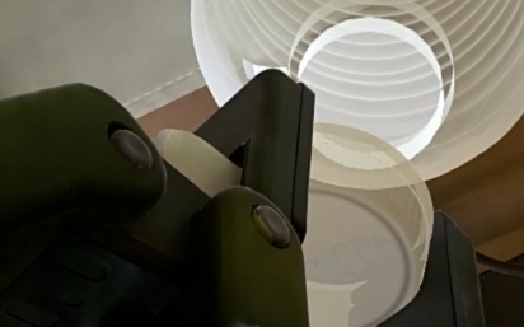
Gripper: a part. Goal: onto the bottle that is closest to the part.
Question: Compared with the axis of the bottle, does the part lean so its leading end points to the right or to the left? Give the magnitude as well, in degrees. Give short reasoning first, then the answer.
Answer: Leading end at (327, 209)
10 mm back along its center line: (317, 257)
If it were straight, that would be at (324, 244)
The difference has a component of 6.5 px to the left
At about 7.98 px/mm, that's 6.5 / 7.98 = 0.8 mm
Its rear end leans asin(0.8 / 10) = 5° that way, so its leading end points to the right
Final answer: 5° right

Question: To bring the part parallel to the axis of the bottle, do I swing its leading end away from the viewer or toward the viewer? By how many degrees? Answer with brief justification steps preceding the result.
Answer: Leading end at (327, 209)
10 mm back along its center line: (317, 257)
If it were straight, that would be at (324, 244)
The difference has a component of 15.0 px away from the viewer
At about 7.16 px/mm, that's 15.0 / 7.16 = 2.1 mm
Its rear end leans asin(2.1 / 10) = 12° that way, so its leading end points toward the viewer
Final answer: 12° away

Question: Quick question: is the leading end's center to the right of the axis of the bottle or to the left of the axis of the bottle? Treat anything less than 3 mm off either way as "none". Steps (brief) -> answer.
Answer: Leading end at (327, 209), bottle at (368, 101)
Gap along the axis ≈ 25.0 mm
Pushed straight on, it lands at (333, 136)
Its miss has a component of 33.6 px to the left
Scale that way ≈ 6.83 px/mm
Offset = 33.6 / 6.83 = 4.9 mm
Final answer: Left

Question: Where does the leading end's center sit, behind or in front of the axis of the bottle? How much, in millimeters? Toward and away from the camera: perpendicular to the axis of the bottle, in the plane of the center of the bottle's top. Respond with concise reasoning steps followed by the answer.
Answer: Leading end at (327, 209), bottle at (368, 101)
Gap along the axis ≈ 25.0 mm
Pushed straight on, it lands at (333, 136)
Its miss has a component of 36.5 px away from the viewer
Scale that way ≈ 6.33 px/mm
Offset = 36.5 / 6.33 = 5.8 mm
Final answer: 5.8 mm behind

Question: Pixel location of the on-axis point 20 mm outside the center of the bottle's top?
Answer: (367, 156)
